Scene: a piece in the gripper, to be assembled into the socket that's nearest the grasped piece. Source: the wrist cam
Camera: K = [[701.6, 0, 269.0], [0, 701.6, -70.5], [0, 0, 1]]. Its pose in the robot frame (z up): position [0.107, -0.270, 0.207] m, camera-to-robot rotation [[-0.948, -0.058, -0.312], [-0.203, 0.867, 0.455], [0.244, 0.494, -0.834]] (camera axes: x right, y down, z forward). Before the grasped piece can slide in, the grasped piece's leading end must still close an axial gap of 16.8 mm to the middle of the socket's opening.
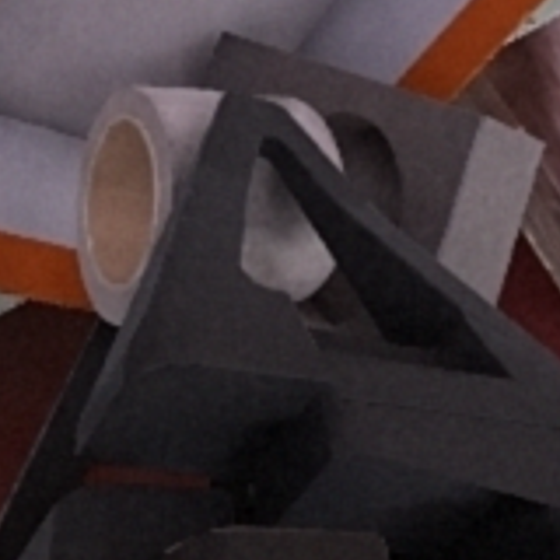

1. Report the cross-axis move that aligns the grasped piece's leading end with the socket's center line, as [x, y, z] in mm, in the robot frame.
[1.2, 2.6, -1.6]
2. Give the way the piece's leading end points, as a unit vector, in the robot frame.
[-0.95, 0.26, -0.18]
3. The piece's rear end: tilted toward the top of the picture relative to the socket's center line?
No
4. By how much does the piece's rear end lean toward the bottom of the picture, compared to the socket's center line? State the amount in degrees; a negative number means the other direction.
14
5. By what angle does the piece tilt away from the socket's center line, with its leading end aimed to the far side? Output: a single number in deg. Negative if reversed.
2
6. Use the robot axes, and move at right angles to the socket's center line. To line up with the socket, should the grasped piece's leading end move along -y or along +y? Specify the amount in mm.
+y, 2.6 mm
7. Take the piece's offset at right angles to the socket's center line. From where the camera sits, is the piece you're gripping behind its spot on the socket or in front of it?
In front
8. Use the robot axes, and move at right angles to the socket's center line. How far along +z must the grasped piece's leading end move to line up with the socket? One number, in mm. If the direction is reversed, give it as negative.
-1.6
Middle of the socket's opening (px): [326, 212]
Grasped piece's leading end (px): [283, 194]
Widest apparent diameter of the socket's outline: 217 px
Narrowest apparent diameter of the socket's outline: 135 px
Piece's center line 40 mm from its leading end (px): [130, 199]
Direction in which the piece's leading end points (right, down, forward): [0.80, 0.19, 0.56]
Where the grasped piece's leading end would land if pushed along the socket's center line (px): [335, 210]
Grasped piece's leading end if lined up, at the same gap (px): [275, 196]
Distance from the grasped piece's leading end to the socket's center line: 3.3 mm
